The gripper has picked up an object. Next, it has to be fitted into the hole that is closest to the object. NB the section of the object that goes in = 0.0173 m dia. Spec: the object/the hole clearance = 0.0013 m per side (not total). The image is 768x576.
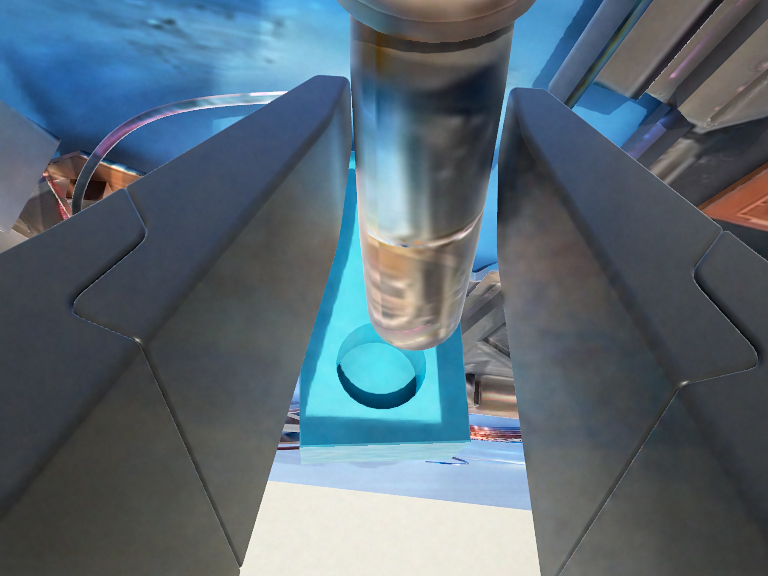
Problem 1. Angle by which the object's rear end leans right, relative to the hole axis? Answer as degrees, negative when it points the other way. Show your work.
Leading end at (414, 309)
50 mm back along its center line: (424, 148)
If it were straight, that would be at (468, 170)
The difference has a component of 49.0 px left
At about 8.3 px/mm, that's 49.0 / 8.3 = 5.9 mm
Its rear end leans asin(5.9 / 50) = 7° that way, so its leading end points right
Final answer: -7

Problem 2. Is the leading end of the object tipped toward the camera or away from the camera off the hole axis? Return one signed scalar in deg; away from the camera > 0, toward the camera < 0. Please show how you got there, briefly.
If it were straight, the object would be seen about 21° from end-on
It's seen about 23° from end-on
Its rear end leans 23 - 21 = 2° away from the camera, so its leading end points toward the camera
Final answer: -2

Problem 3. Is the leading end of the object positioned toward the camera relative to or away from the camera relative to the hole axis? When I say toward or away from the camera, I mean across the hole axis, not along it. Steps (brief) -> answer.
Leading end at (414, 309), hole at (381, 364)
Gap along the axis ≈ 29.9 mm
Pushed straight in, it lands at (397, 354)
Its miss has a component of 15.0 px away from the camera
Scale that way ≈ 4.36 px/mm
Offset = 15.0 / 4.36 = 3.4 mm
Final answer: away
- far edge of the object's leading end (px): (428, 269)
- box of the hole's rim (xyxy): [336, 321, 426, 409]
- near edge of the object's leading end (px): (399, 351)
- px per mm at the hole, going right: 4.5
